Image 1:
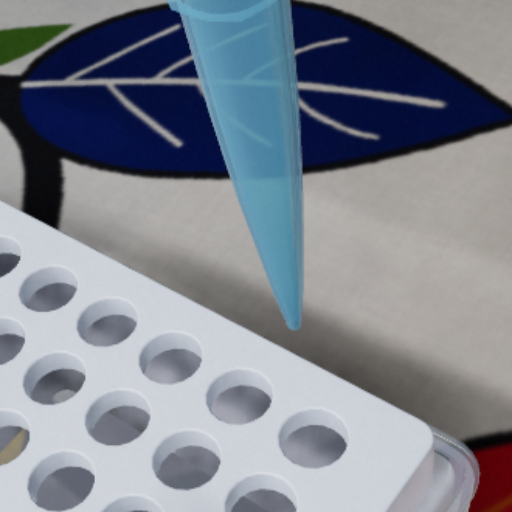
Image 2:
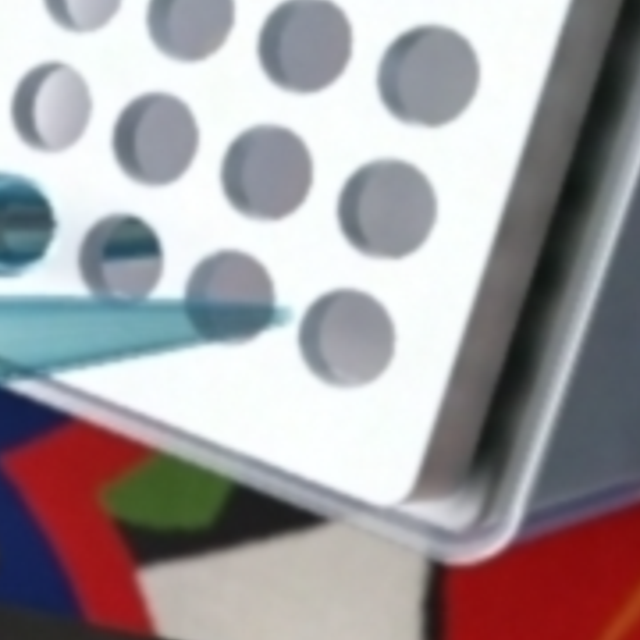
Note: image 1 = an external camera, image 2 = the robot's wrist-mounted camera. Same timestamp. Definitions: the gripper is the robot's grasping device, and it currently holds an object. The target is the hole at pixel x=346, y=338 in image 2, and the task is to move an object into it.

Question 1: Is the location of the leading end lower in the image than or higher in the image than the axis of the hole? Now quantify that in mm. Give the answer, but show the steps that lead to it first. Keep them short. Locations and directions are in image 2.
Leading end at [286, 315], hole at [346, 338]
Gap along the axis ≈ 17.0 mm
Pushed straight in, it lands at [384, 310]
Its miss has a component of 26.2 px up in the image
Scale that way ≈ 12.76 px/mm
Offset = 26.2 / 12.76 = 2.1 mm
Answer: higher, 2.1 mm
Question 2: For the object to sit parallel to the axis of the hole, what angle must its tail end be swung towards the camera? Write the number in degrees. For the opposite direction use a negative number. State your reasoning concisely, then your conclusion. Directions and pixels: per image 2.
If it were straight, the object would be seen about 25° from end-on
It's seen about 38° from end-on
Its tail end leans 38 - 25 = 13° farther from the camera, so its leading end points closer to the camera
Answer: 13
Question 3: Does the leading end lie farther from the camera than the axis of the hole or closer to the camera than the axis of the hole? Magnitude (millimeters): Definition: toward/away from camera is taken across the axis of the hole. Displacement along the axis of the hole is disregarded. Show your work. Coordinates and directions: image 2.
Image 2: leading end at [286, 315], hole at [346, 338]
Image 1: leading end at [294, 323], hole at [313, 436]
Let g be the gap along the axis, d the offset away from image 2's camera, and s the offset downward in image 2
s ≈ -2.1 mm
In image 2 it looks 4.0 mm out along the axis: 0.41 g + 0.91 d + 0.01 s = 4.0
In image 1 it looks 11.9 mm out along the axis: 0.52 g - 0.83 d - 0.23 s = 11.9
Solving: g = 16.9 mm, d = -3.2 mm
Answer: closer, 3.2 mm
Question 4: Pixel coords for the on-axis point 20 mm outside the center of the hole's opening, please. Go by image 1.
[306, 333]
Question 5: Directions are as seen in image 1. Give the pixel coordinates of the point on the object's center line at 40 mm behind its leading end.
[250, 88]
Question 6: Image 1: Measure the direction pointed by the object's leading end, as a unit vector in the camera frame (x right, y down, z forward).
[0.19, 0.42, 0.89]
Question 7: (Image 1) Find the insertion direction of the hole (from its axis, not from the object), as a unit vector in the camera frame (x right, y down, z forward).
[0.15, 0.60, 0.78]
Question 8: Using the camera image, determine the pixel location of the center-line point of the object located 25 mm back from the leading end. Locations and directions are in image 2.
[45, 335]
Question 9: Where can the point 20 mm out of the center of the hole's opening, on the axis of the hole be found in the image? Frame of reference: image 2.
[228, 347]
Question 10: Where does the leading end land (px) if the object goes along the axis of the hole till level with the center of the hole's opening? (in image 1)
[301, 410]
